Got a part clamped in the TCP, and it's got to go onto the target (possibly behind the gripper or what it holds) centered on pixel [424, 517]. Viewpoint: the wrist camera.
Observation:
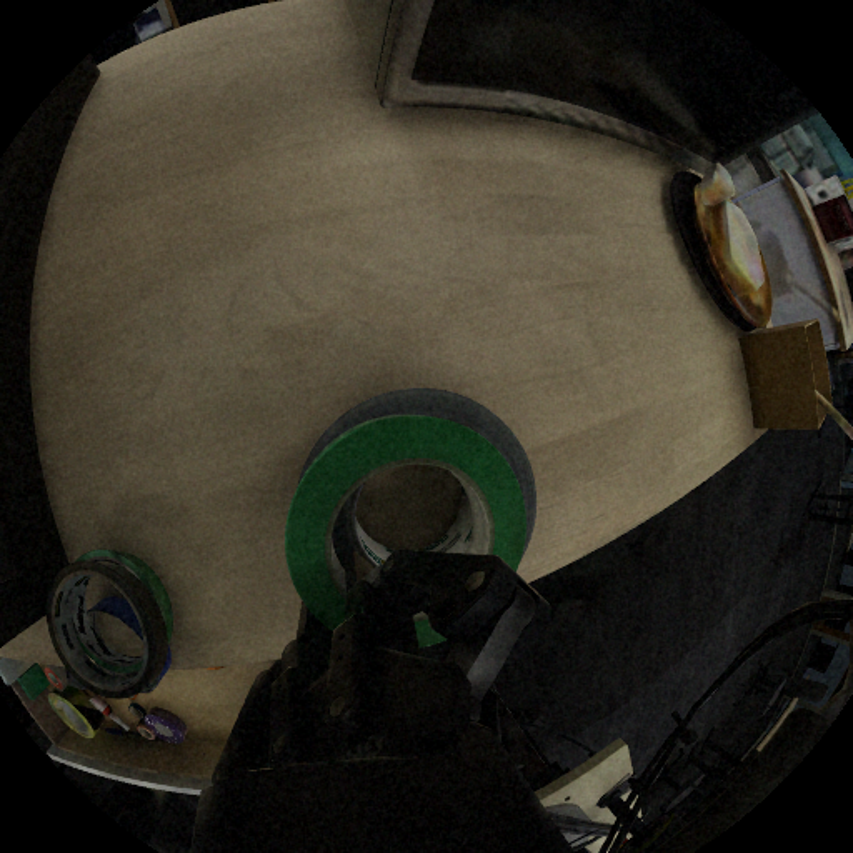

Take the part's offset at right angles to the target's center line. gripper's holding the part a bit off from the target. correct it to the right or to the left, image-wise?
to the right
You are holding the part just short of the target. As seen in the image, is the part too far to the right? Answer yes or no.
No
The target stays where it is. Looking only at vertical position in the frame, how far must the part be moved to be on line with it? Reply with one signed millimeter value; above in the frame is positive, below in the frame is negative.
+3.8 mm
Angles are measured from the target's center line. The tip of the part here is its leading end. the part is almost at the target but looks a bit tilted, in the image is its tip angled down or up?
its tip is angled up.
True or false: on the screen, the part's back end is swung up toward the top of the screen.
False
